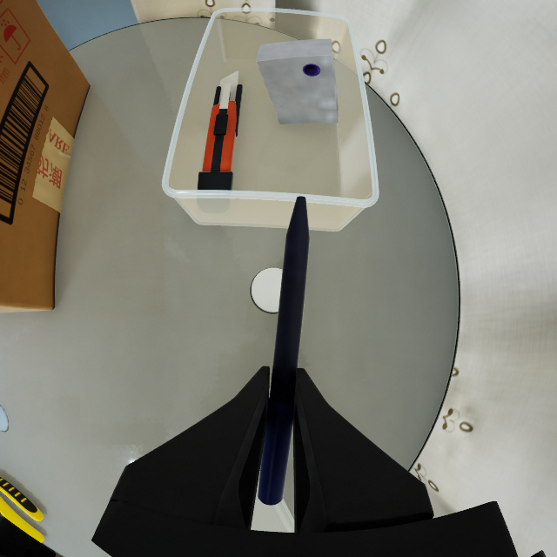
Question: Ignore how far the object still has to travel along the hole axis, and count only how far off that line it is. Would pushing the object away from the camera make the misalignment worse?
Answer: No
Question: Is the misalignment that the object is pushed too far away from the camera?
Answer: No
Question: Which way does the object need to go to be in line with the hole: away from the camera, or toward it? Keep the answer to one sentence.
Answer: It needs to go away from the camera.
